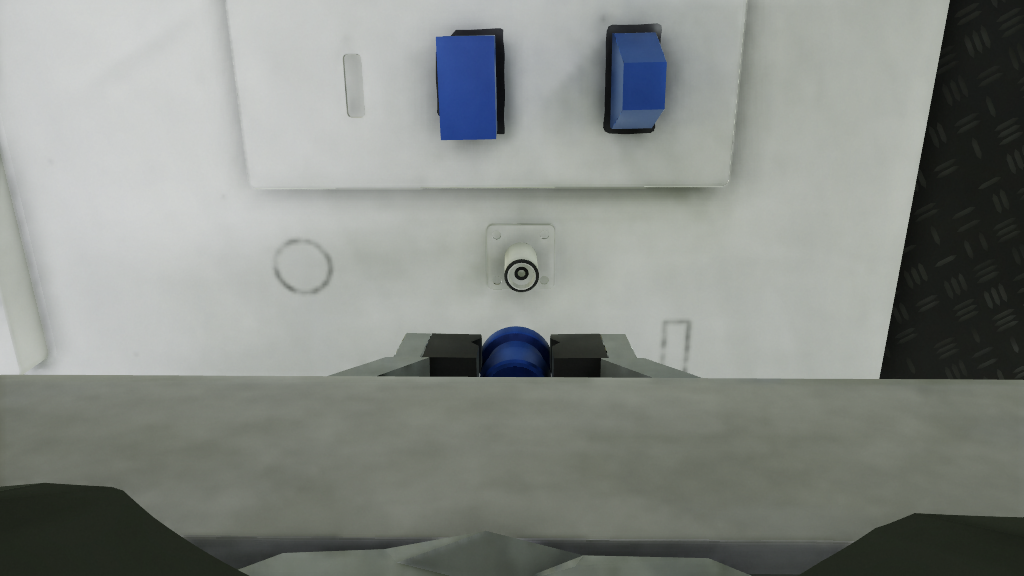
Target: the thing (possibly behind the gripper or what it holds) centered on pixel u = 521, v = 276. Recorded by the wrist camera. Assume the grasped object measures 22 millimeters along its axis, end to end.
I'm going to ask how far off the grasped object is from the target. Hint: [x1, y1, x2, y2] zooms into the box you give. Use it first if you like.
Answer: [400, 200, 630, 430]
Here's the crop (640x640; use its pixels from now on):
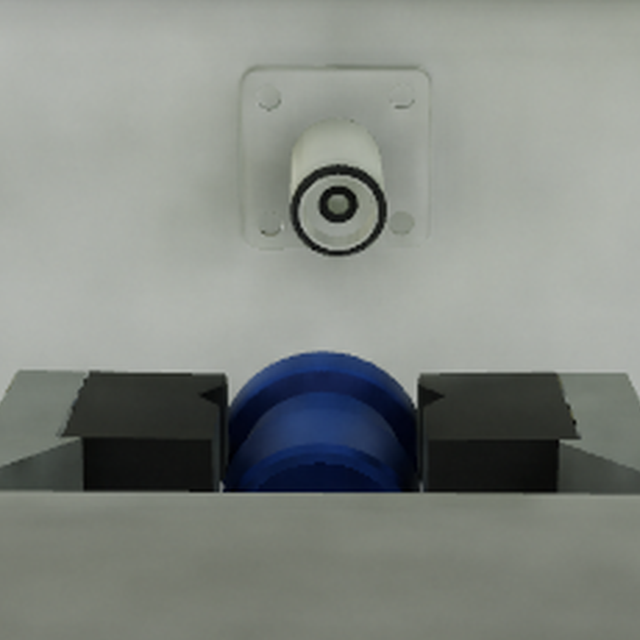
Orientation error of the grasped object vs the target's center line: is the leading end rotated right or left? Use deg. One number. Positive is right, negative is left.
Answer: +1.1
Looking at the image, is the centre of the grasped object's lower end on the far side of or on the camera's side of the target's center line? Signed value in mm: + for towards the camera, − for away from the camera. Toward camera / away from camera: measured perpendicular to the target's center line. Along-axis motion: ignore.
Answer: -6
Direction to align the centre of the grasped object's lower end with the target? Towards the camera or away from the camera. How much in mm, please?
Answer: towards, 6 mm
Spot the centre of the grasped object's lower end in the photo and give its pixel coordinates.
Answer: [322, 442]
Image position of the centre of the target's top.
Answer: [338, 212]
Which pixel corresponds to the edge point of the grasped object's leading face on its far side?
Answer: [326, 532]
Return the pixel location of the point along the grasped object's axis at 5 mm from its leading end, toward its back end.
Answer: [322, 472]
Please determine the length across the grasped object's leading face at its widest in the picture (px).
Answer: 202 px
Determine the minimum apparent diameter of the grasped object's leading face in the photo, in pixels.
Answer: 183 px
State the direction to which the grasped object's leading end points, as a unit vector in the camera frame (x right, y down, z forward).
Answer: [0.01, -0.33, 0.94]
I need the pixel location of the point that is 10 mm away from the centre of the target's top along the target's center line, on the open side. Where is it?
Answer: [340, 251]
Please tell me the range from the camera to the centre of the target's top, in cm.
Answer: 17.4 cm
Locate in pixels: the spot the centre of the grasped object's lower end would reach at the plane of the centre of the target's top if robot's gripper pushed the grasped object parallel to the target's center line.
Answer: [318, 282]
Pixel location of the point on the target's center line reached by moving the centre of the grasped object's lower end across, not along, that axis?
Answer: [347, 359]
